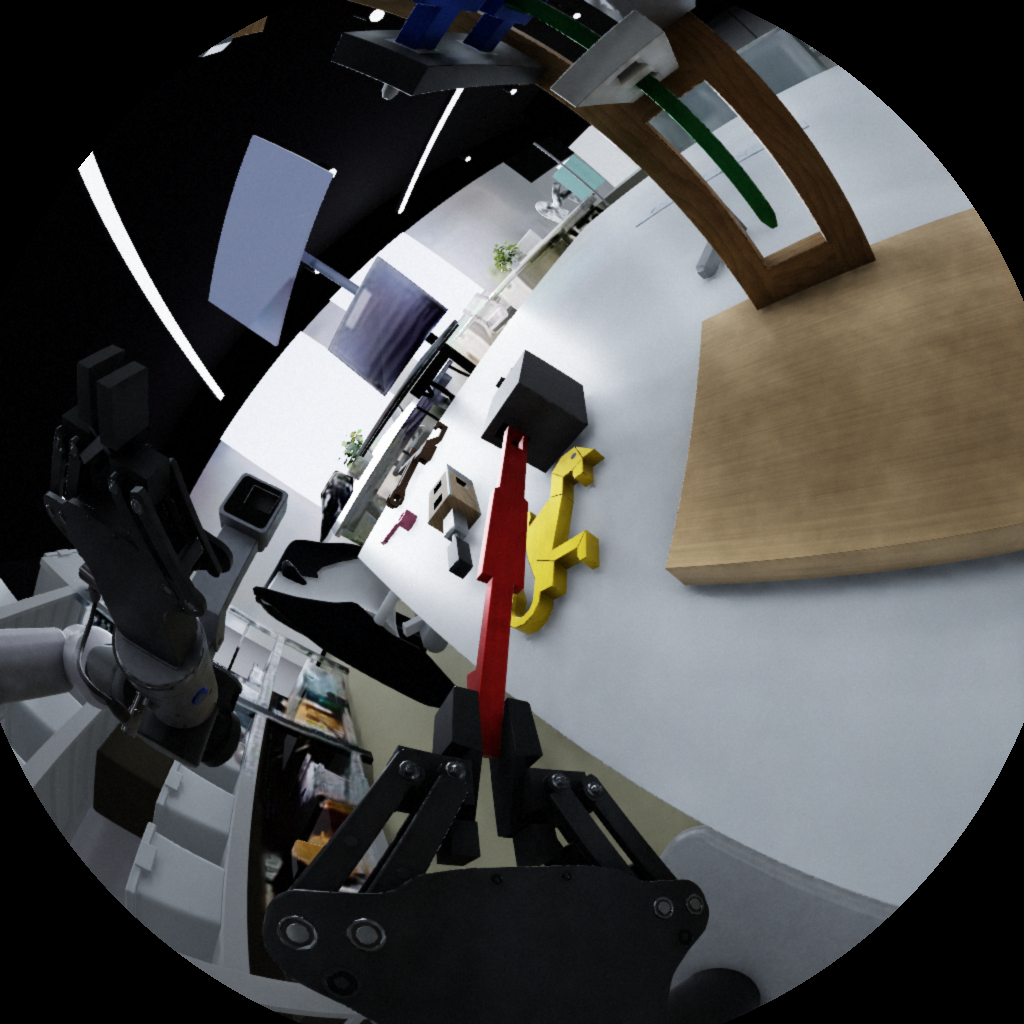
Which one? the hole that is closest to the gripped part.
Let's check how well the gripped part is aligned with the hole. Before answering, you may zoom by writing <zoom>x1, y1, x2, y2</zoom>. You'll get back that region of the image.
<zoom>460, 390, 560, 490</zoom>
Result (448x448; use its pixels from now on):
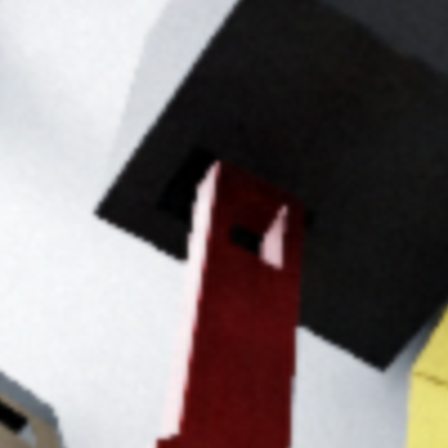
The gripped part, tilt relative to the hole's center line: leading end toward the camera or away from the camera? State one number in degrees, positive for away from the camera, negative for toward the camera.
2
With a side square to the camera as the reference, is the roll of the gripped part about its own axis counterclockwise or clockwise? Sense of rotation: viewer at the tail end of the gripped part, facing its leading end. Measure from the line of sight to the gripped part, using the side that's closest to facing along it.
Clockwise
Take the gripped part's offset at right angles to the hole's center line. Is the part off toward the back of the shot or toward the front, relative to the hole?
Toward the front
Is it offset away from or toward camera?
Toward
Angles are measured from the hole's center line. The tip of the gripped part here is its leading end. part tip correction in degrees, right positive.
2
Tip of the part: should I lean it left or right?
Right.
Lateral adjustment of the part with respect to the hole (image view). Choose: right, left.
Left
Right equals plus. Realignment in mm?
-1.6 mm
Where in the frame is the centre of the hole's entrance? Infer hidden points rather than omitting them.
(235,209)
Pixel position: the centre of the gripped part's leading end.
(253,181)
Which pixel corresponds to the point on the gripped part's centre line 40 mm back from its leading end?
(232,378)
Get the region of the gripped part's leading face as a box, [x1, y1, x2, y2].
[210, 153, 296, 208]
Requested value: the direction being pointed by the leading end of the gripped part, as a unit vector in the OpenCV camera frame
[0.06, -0.67, 0.74]
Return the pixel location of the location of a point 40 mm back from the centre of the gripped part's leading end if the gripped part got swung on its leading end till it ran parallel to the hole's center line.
(219,385)
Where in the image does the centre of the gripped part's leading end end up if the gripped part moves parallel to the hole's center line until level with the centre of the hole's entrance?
(255,172)
